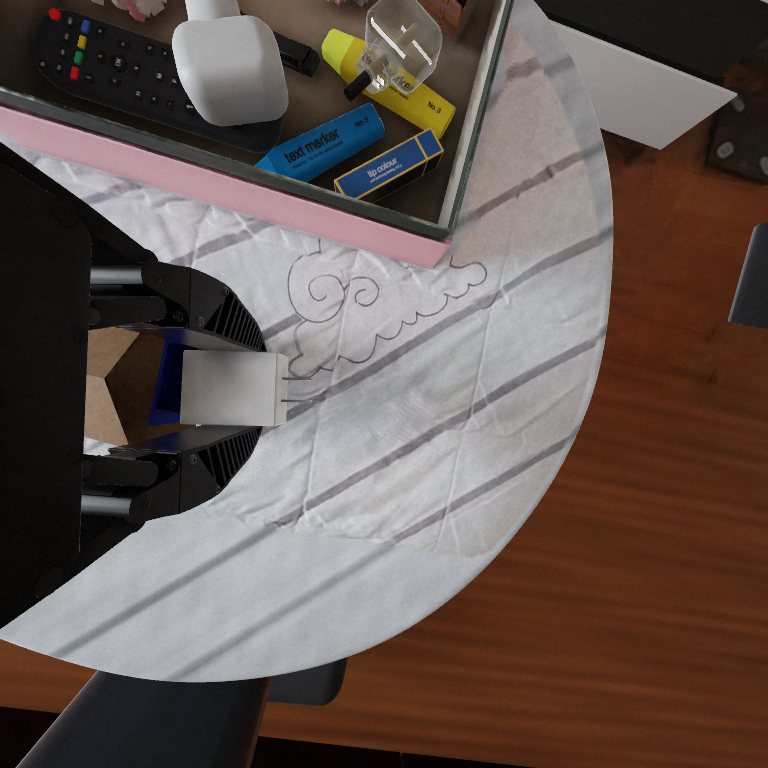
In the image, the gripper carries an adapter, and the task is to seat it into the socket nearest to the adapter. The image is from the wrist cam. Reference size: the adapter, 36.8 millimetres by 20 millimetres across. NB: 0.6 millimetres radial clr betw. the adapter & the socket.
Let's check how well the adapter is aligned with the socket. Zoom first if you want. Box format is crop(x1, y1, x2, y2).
crop(90, 300, 310, 520)
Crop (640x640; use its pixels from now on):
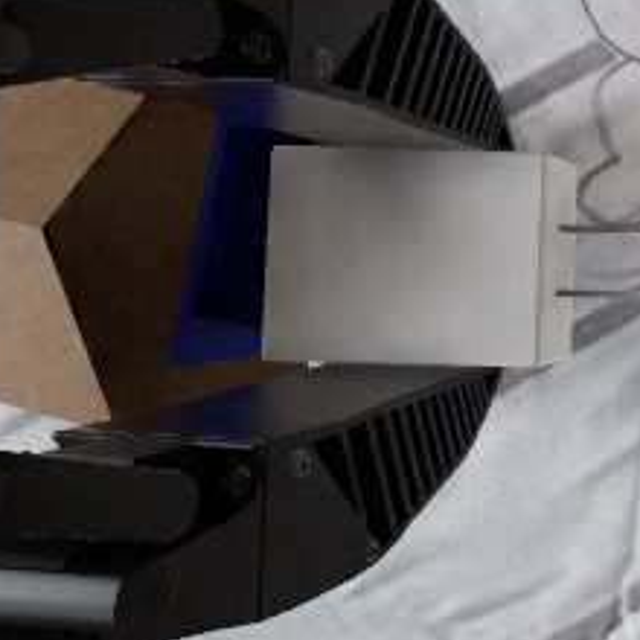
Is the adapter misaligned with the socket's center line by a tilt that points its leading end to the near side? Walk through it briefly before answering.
If it were straight, the adapter would be seen about 54° from end-on
It's seen about 61° from end-on
Its tail end leans 61 - 54 = 7° to the far side, so its leading end points to the near side
Final answer: Yes
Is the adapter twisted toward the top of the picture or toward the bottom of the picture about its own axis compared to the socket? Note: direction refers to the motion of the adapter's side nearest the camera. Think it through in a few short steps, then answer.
Across its leading end, its midline runs from [291, 357] to [301, 152]
Matched to the socket, that would run from [294, 356] to [298, 151]
So it's rolled about 3° toward the top of the picture
Final answer: Up
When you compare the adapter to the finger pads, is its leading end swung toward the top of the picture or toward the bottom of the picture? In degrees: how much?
1° down
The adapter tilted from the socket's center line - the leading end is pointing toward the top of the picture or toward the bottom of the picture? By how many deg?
12° down
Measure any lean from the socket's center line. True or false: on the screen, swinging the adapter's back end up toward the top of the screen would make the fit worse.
True
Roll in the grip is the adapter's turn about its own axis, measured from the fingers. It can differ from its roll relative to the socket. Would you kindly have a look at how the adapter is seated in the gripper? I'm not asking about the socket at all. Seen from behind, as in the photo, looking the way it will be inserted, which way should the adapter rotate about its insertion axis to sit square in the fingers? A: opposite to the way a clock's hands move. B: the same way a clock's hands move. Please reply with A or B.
A
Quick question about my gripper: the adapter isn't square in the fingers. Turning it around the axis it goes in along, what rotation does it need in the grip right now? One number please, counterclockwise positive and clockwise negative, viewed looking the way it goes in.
2°
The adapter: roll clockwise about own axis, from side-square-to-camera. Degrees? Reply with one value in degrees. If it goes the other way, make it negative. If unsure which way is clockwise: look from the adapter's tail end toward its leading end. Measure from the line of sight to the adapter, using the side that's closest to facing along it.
1
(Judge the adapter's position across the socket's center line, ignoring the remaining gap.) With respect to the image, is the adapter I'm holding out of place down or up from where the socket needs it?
down
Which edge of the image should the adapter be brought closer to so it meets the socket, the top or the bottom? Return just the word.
top
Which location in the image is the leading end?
[296, 254]
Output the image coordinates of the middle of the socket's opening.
[253, 233]
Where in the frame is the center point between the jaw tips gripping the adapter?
[446, 257]
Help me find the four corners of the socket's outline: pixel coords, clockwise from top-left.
[228, 123], [314, 137], [274, 331], [184, 342]
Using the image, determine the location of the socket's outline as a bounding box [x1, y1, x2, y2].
[184, 123, 314, 342]
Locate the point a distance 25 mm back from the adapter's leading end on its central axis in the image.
[436, 257]
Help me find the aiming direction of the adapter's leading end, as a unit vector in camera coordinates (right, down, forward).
[-1.00, -0.02, -0.02]
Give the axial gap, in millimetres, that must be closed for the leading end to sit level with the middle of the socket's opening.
8.8 mm
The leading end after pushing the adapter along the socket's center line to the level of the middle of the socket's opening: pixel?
[252, 243]
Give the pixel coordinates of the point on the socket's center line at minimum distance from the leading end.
[297, 244]
